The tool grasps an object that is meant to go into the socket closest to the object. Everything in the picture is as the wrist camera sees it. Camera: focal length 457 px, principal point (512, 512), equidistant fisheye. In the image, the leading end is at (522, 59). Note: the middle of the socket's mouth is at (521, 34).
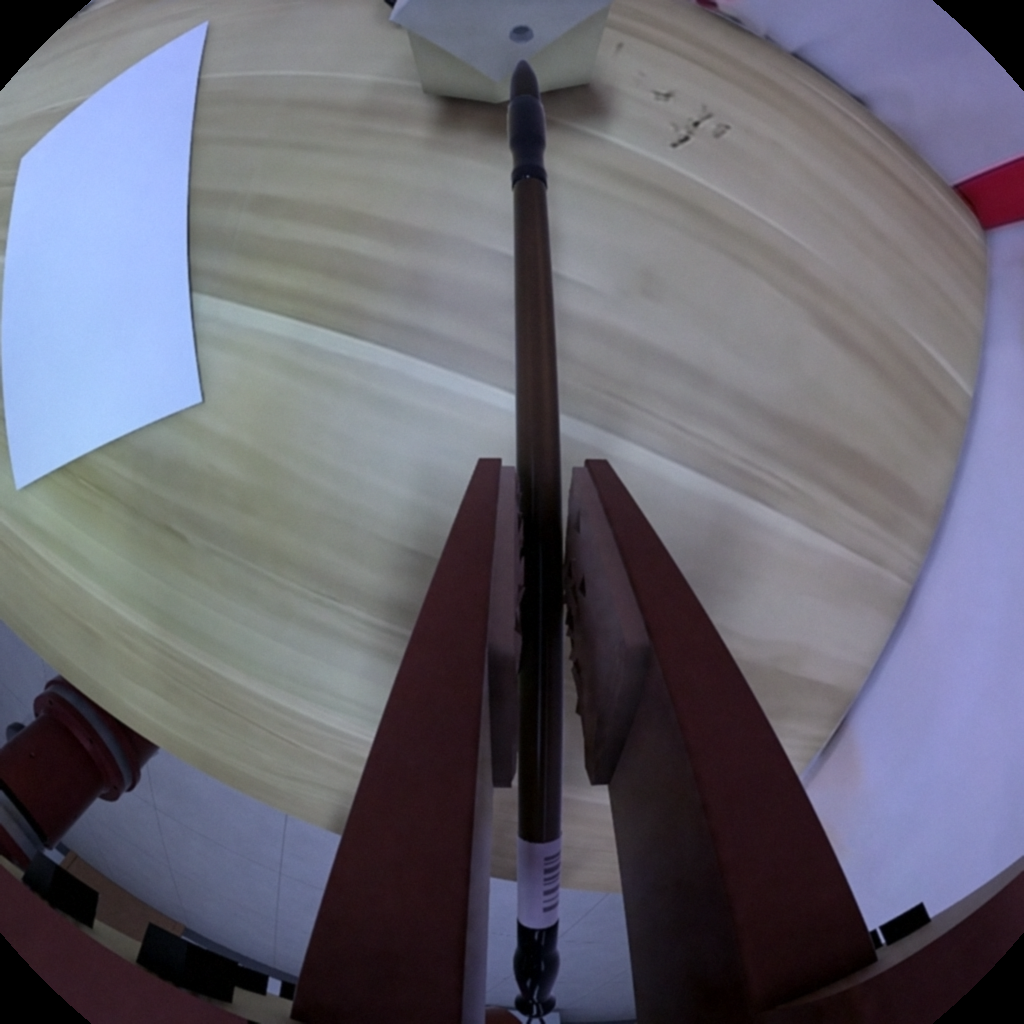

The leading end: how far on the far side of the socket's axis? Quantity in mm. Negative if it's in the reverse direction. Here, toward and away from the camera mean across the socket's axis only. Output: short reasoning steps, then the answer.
Leading end at (522, 59), socket at (521, 34)
Gap along the axis ≈ 18.2 mm
Pushed straight in, it lands at (519, 40)
Its miss has a component of 6.0 px away from the camera
Scale that way ≈ 2.2 px/mm
Offset = 6.0 / 2.2 = 2.7 mm
Final answer: +2.7
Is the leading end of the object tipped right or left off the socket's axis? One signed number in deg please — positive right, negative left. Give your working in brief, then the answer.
Leading end at (522, 59)
50 mm back along its center line: (526, 134)
If it were straight, that would be at (535, 136)
The difference has a component of 7.6 px left
At about 3.87 px/mm, that's 7.6 / 3.87 = 2.0 mm
Its tail end leans asin(2.0 / 50) = 2° that way, so its leading end points right
Final answer: +2
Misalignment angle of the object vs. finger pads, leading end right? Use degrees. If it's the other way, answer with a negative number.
-1
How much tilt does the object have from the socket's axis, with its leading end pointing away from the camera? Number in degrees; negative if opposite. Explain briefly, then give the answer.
If it were straight, the object would be seen about 26° from end-on
It's seen about 25° from end-on
Its tail end leans 26 - 25 = 1° toward the camera, so its leading end points away from the camera
Final answer: +1
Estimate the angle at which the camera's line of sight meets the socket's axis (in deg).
23
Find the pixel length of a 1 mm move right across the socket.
2.9
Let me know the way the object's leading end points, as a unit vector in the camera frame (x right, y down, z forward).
[-0.01, -0.99, 0.14]
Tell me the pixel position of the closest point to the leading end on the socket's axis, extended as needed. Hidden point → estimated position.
(524, 52)
